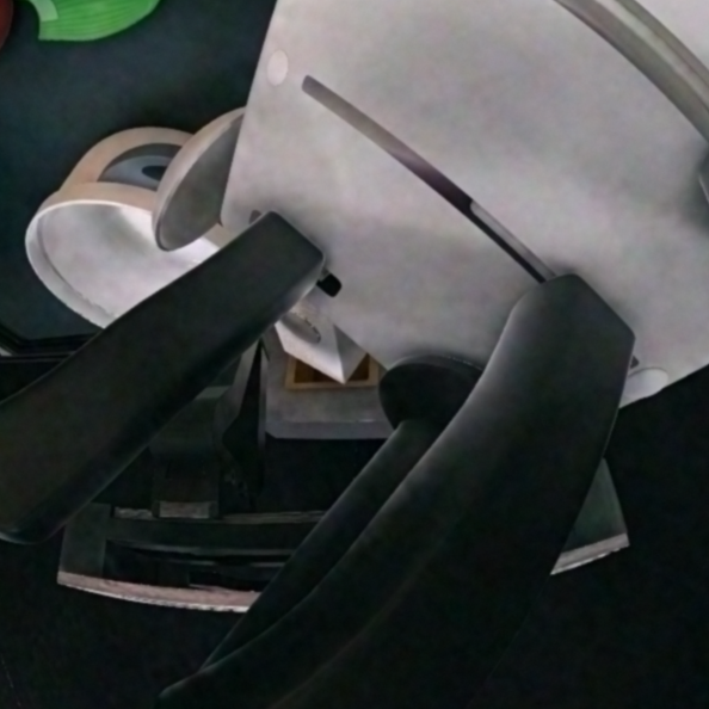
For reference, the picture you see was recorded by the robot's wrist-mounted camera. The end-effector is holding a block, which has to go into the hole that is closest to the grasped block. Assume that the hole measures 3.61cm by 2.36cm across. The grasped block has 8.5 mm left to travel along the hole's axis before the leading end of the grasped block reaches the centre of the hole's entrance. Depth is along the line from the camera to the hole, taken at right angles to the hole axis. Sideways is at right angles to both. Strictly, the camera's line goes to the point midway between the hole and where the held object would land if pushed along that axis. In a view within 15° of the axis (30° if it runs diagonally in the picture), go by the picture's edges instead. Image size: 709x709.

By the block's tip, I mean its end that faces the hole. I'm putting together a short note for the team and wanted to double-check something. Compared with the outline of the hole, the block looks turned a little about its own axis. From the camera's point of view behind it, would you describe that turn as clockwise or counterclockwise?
Clockwise
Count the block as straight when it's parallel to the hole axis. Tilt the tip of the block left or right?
Right
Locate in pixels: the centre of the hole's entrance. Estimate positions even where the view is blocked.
(332, 358)
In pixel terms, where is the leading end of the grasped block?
(326, 350)
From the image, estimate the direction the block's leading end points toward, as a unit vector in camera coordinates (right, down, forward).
[0.12, 0.62, 0.78]
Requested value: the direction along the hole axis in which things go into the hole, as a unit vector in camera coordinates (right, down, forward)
[0.32, 0.55, 0.77]
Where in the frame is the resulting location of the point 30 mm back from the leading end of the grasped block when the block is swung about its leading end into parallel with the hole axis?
(301, 316)
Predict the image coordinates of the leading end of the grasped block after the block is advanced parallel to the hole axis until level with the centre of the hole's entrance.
(332, 358)
